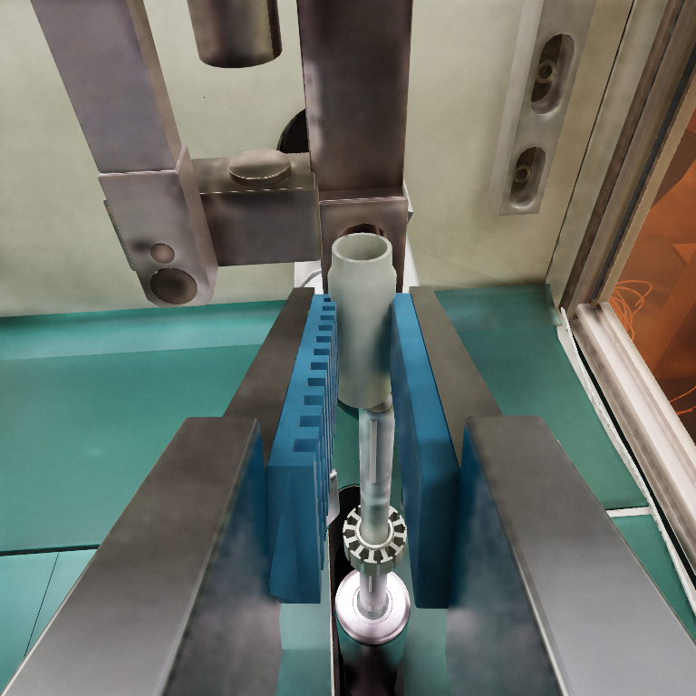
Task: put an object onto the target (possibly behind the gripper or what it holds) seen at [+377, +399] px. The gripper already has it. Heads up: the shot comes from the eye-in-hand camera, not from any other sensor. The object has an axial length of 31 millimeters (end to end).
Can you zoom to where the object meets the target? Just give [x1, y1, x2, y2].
[230, 250, 450, 470]
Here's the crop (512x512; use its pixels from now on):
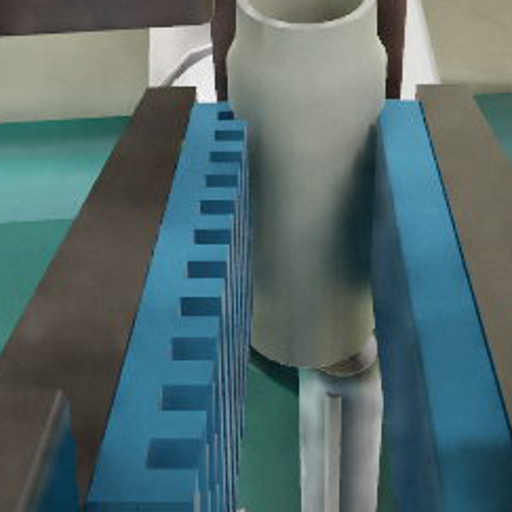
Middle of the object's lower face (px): (307, 322)
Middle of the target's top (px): (342, 346)
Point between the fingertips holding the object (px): (306, 198)
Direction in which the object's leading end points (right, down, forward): [0.02, 0.76, 0.65]
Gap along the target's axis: 3.1 mm
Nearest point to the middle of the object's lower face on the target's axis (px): (343, 323)
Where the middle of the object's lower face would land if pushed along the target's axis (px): (308, 345)

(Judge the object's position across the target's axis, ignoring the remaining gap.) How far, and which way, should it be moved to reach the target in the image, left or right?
2.9 mm right

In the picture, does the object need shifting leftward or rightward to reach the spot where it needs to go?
It needs shifting rightward.

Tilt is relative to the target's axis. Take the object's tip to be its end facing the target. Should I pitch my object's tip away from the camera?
Yes.
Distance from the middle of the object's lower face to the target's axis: 2.9 mm
